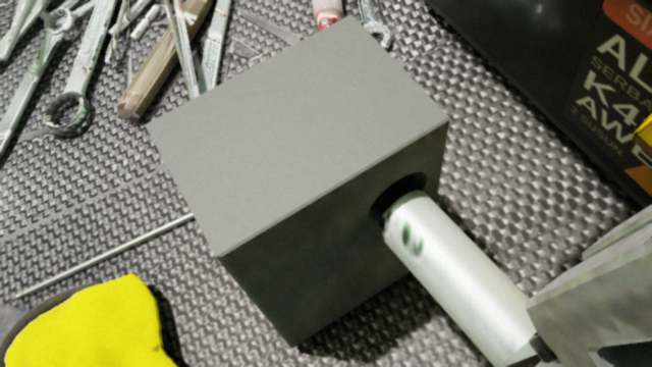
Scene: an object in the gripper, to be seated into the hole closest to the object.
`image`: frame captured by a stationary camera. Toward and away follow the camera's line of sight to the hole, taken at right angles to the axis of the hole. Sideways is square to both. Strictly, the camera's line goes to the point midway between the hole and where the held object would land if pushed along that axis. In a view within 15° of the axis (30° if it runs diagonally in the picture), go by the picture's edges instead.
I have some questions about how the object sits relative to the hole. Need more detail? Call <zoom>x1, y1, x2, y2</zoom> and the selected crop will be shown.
<zoom>330, 97, 600, 367</zoom>
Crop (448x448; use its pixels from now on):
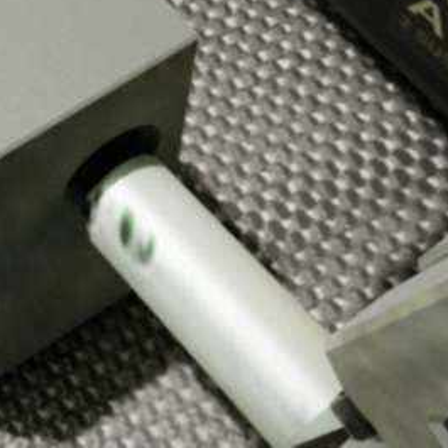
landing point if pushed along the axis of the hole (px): [108, 182]
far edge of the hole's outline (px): [125, 182]
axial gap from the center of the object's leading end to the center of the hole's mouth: 2 mm
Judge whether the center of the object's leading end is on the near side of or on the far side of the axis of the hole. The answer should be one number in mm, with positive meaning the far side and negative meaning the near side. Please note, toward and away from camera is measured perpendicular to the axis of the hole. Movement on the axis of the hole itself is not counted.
4
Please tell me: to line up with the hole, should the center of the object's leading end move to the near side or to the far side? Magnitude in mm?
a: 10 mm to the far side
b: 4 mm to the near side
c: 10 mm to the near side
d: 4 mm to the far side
b
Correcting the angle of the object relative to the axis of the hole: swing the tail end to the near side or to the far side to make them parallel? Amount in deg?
near side, 3°
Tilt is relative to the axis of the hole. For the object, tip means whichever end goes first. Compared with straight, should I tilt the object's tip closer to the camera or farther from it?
Farther from the camera.
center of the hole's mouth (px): [113, 166]
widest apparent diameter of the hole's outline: 119 px
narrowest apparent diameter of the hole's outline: 44 px
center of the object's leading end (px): [114, 189]
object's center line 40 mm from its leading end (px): [293, 382]
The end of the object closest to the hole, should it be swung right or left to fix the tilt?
It should be swung right.
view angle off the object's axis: 72°
